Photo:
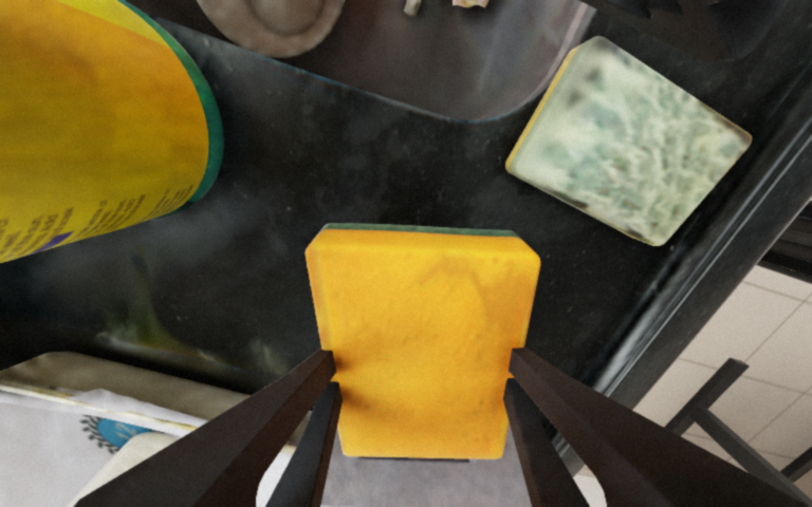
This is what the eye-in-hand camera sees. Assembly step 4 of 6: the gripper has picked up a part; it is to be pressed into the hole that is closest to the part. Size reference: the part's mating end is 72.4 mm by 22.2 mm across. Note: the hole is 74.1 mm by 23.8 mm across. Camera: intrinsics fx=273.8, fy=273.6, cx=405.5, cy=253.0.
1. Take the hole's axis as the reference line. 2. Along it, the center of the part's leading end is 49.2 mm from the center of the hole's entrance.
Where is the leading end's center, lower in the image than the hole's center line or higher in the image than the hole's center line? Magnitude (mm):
Lower, 11.7 mm

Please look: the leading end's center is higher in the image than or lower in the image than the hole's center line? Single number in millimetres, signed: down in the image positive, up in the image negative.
11.7

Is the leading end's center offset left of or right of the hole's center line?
Left

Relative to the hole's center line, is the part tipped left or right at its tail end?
Left

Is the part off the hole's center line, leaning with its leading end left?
No

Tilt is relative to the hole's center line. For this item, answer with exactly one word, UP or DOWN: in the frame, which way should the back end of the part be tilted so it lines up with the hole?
DOWN

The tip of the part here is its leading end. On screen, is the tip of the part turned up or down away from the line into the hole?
down
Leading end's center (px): [421, 435]
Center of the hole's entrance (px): [416, 437]
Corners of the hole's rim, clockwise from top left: [360, 414], [471, 419], [477, 463], [354, 458]
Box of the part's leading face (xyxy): [343, 412, 501, 461]
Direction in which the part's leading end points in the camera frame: [0.01, 0.90, 0.43]
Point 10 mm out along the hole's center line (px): [417, 432]
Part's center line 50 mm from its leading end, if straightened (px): [434, 392]
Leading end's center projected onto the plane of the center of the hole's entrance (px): [413, 460]
